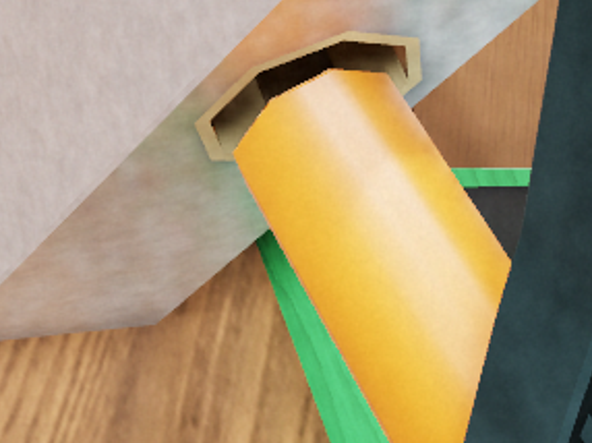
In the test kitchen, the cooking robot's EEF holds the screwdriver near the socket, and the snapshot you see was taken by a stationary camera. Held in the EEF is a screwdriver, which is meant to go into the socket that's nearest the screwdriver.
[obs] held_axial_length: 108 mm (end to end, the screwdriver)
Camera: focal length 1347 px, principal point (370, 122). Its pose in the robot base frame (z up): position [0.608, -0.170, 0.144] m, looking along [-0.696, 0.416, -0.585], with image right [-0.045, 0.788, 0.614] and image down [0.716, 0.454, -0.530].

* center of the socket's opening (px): (312, 100)
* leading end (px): (312, 124)
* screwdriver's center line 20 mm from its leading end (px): (402, 273)
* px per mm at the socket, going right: 9.4
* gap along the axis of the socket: 2.4 mm
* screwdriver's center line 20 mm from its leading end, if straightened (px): (381, 293)
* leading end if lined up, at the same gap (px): (320, 119)
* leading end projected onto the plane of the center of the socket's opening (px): (304, 105)

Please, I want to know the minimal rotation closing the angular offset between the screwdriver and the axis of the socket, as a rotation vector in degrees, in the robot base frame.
[-5, 9, 0]

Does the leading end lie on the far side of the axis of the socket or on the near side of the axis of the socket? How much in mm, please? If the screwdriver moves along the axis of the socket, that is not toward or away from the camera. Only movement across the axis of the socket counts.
0.3 mm to the far side

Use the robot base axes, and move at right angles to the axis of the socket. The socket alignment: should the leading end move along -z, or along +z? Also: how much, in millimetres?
0.9 mm +z

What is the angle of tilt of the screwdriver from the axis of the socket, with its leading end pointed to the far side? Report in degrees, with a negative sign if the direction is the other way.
8

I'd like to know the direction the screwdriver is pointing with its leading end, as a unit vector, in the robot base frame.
[-0.85, -0.50, -0.19]
